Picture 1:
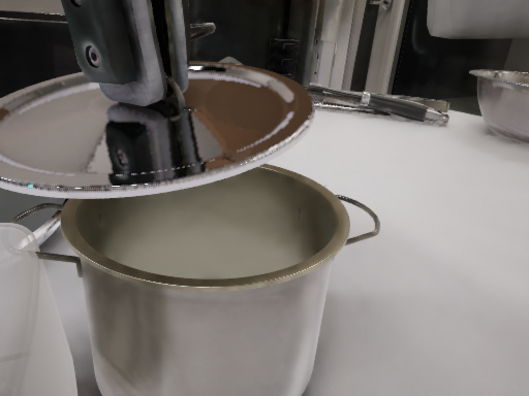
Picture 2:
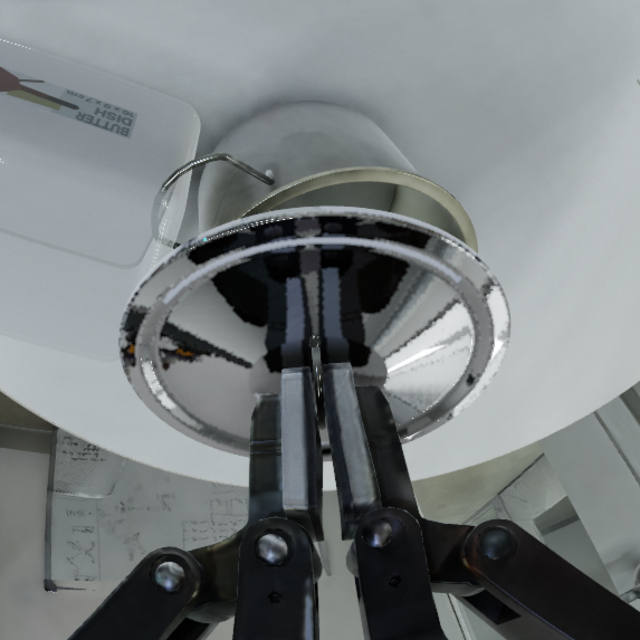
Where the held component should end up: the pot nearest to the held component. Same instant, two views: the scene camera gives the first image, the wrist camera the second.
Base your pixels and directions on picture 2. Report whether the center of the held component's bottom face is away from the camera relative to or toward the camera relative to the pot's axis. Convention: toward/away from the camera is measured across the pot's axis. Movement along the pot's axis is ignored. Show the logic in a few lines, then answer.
Picture 2: leading end at (317, 369), pot at (343, 303)
Picture 1: leading end at (151, 112), pot at (212, 202)
Let g be the gap along the axis, d the offset away from picture 2's camera, and s the offset to the right in picture 2
s ≈ -13.3 mm
In picture 2 it looks 13.4 mm out along the axis: 0.74 g + 0.67 d + 0.04 s = 13.4
In picture 1 it looks 27.2 mm out along the axis: 0.9 g - 0.21 d + 0.38 s = 27.2
Solving: g = 32.4 mm, d = -14.9 mm
Answer: toward
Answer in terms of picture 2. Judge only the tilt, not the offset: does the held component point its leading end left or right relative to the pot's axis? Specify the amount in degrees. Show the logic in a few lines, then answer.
Leading end at (317, 369)
10 mm back along its center line: (320, 401)
If it were straight, that would be at (327, 400)
The difference has a component of 6.8 px left
At about 4.13 px/mm, that's 6.8 / 4.13 = 1.6 mm
Its rear end leans asin(1.6 / 10) = 9° that way, so its leading end points right
Answer: right, 9°
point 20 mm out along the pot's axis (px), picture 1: (213, 149)
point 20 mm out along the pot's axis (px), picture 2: (361, 349)
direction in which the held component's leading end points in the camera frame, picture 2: [-0.06, -0.59, 0.81]
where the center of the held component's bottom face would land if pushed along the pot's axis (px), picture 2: (293, 285)
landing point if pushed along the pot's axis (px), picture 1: (154, 206)
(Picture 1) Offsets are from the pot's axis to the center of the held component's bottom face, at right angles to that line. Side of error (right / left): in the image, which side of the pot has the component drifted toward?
Left
